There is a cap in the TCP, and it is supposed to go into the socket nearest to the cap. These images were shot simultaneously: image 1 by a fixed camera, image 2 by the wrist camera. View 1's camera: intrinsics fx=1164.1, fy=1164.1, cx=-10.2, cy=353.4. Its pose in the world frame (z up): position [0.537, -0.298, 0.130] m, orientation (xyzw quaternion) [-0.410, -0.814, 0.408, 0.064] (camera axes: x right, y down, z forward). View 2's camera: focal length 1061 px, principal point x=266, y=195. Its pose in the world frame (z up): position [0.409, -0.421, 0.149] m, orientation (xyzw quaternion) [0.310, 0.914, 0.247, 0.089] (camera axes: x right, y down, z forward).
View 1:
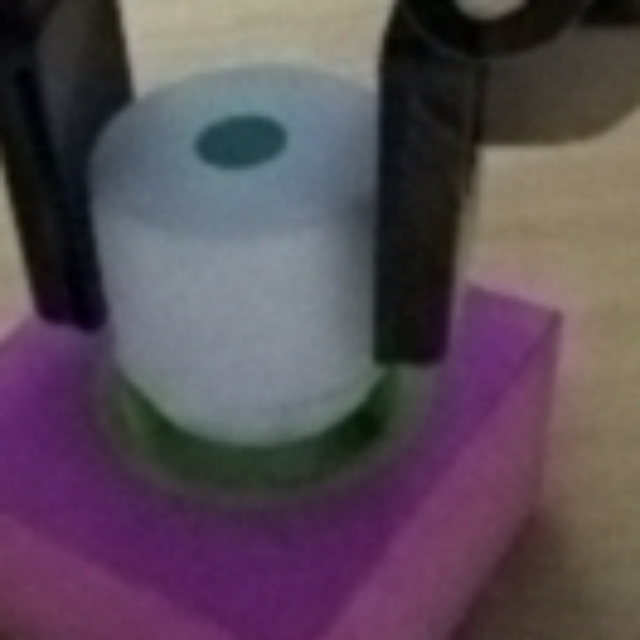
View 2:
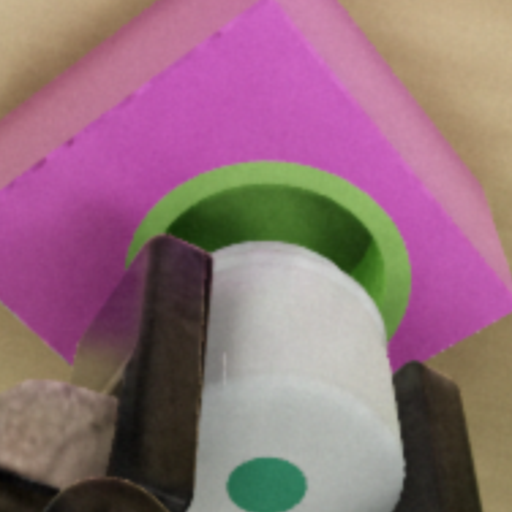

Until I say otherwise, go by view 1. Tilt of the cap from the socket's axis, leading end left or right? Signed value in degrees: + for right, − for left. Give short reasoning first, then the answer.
Leading end at x=257, y=359
20 mm back along its center line: x=246, y=215
If it were straight, that would be at x=241, y=215
The difference has a component of 5.3 px right
At about 10.36 px/mm, that's 5.3 / 10.36 = 0.5 mm
Its back end leans asin(0.5 / 20) = 1° that way, so its leading end points left
=> -1

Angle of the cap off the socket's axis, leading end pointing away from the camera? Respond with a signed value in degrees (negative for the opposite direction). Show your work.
Leading end at x=257, y=359
20 mm back along its center line: x=246, y=215
If it were straight, that would be at x=241, y=215
The difference has a component of 0.0 px away from the camera
At about 6.14 px/mm, that's 0.0 / 6.14 = 0.0 mm
Its back end leans asin(0.0 / 20) = 0° that way
=> 0

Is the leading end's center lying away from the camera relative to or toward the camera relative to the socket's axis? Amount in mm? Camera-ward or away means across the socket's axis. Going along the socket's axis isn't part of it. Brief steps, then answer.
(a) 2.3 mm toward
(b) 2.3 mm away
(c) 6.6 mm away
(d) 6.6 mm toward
View 1: leading end at x=257, y=359, socket at x=257, y=375
View 2: leading end at x=263, y=322, socket at x=267, y=286
Let g be the gap along the axis, d the offset away from view 1's camera, and s the offset to the right in view 1
s ≈ 0.1 mm
In view 1 it looks 1.8 mm out along the axis: 0.71 g + 0.71 d = 1.8
In view 2 it looks 4.7 mm out along the axis: 0.58 g - 0.79 d + 0.2 s = 4.7
Solving: g = 4.9 mm, d = -2.3 mm
=> a

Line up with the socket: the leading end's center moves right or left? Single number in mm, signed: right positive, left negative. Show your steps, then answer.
Leading end at x=257, y=359, socket at x=257, y=375
Gap along the axis ≈ 4.9 mm
Pushed straight in, it lands at x=260, y=390
Its miss has a component of 1.1 px right
Scale that way ≈ 9.0 px/mm
Offset = 1.1 / 9.0 = 0.1 mm
=> -0.1
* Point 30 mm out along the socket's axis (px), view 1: x=233, y=159
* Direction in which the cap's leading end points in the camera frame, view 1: [0.21, 0.72, 0.66]
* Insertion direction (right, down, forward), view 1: [0.23, 0.72, 0.66]
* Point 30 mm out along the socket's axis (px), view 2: x=265, y=445
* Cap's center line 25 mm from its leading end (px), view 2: x=266, y=461
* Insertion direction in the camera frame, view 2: [0.01, -0.51, 0.86]
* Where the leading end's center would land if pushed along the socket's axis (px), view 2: x=263, y=300

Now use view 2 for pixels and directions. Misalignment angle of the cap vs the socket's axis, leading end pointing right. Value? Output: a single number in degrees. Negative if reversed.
-1

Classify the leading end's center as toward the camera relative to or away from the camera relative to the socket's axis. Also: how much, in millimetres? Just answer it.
Away, 2.3 mm

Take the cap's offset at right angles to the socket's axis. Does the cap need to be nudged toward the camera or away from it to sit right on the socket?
Toward it
